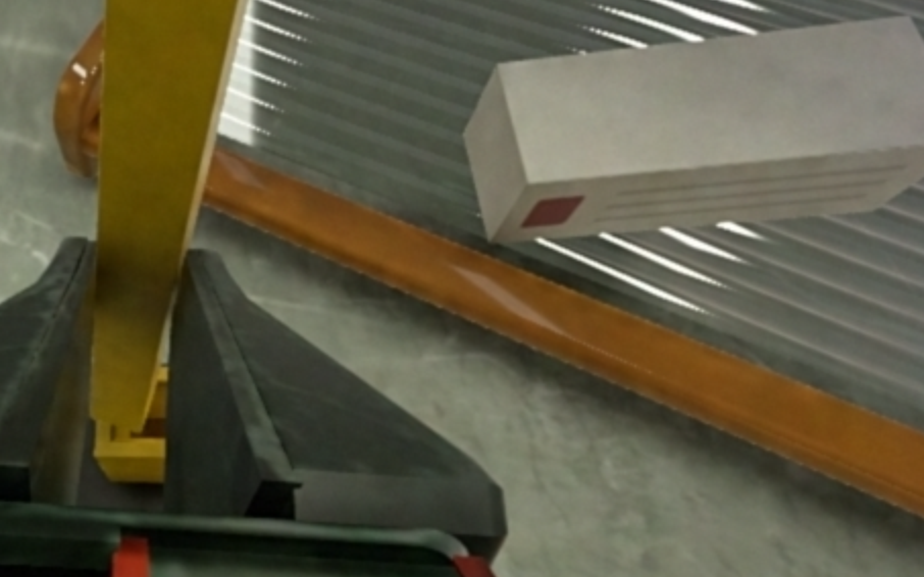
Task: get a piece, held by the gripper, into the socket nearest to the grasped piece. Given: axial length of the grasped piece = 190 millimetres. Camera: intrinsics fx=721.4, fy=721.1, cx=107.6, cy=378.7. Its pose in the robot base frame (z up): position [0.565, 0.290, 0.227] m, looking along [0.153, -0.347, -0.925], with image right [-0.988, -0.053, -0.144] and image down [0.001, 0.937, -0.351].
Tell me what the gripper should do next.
Swing the piece's upper end 11 degrees left, pivoting on its leading end. Roll it 15 degrees counterclockwise, as seen from its upper end. Move the piece 5.0 mm right and 2.1 mm towards the camera. Then push it straight in.
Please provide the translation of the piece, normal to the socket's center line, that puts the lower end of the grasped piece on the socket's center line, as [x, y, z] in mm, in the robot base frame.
[-5.5, 0.2, 0.0]
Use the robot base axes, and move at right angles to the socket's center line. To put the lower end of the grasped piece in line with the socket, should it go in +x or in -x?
-x
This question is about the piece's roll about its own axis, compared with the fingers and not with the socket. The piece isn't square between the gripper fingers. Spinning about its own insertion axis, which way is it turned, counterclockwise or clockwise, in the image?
clockwise
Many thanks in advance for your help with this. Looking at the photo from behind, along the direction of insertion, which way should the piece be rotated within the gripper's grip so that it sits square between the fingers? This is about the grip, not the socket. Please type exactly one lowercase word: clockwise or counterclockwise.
counterclockwise
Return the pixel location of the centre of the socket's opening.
[144, 410]
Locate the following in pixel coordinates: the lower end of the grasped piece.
[122, 406]
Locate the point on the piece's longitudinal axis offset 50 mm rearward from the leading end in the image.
[135, 315]
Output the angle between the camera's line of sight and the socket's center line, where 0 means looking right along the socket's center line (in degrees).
19 degrees
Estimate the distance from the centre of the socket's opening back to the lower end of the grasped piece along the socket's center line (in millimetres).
3.7 mm
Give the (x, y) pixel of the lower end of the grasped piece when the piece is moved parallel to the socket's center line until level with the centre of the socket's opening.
[124, 410]
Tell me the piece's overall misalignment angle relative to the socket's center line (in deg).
11 degrees
